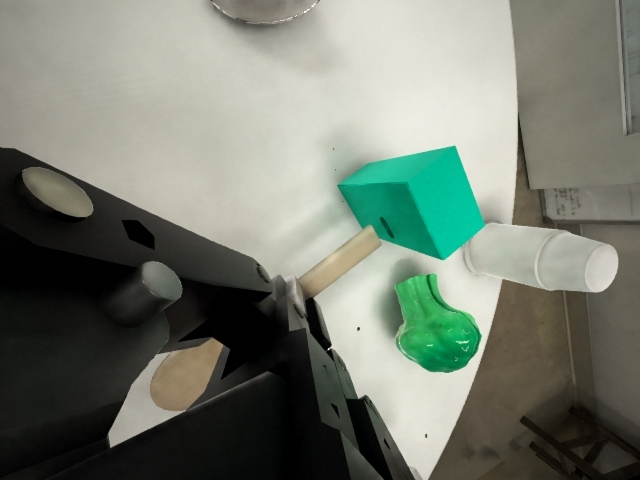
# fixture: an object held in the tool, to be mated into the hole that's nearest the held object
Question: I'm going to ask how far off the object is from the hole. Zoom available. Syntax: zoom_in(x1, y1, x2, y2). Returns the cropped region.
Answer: zoom_in(300, 210, 420, 330)
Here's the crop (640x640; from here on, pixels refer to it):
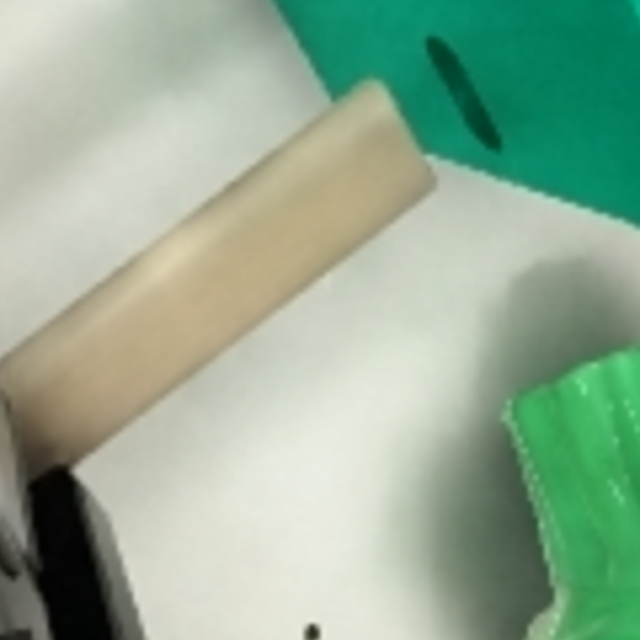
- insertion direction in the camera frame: [0.79, -0.59, 0.14]
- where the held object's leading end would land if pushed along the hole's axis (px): (458, 90)
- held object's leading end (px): (407, 130)
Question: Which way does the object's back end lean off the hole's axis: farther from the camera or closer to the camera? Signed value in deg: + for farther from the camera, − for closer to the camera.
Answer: 0
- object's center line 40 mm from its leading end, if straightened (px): (89, 377)
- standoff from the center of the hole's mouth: 7 mm
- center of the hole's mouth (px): (463, 94)
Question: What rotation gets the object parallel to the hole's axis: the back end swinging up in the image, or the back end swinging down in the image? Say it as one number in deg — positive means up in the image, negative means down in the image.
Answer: 0
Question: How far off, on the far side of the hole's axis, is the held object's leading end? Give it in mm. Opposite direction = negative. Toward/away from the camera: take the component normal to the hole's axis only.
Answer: 0
